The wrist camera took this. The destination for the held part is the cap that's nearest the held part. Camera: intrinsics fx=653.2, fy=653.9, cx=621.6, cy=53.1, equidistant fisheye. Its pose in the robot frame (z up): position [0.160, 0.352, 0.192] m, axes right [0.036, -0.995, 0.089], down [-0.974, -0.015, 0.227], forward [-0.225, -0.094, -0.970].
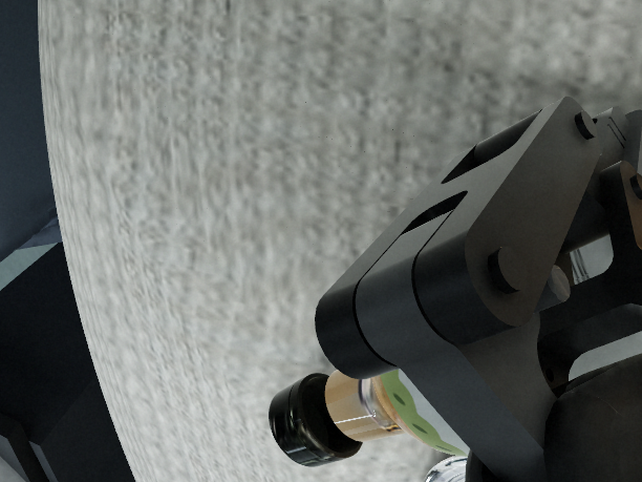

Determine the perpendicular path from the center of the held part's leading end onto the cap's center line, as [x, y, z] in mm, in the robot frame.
[-0.9, -0.6, -1.6]

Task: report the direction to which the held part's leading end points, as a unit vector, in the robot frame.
[-0.56, 0.82, -0.10]

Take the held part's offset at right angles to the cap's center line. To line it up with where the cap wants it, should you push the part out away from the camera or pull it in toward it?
Push out

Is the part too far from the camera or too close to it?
Too close to the camera, by 1.9 mm.

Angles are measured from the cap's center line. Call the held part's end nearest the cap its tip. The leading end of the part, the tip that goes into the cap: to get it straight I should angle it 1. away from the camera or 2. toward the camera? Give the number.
2

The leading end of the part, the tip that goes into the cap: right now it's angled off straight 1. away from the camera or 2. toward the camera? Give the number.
1

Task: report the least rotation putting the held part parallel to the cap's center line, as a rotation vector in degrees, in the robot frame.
[5, 3, -1]

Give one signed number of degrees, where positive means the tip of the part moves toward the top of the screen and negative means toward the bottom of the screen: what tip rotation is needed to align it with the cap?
-2

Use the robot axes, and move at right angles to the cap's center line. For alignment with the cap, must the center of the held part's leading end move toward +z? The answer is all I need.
no

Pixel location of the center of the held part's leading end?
x=354, y=404

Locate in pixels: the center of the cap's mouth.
x=332, y=414

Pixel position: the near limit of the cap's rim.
x=308, y=424

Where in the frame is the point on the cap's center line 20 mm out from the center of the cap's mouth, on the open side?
x=373, y=396

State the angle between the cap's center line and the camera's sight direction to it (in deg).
50

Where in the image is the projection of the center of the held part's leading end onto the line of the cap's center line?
x=358, y=403

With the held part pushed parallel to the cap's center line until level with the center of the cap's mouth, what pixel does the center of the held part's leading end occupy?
x=329, y=415
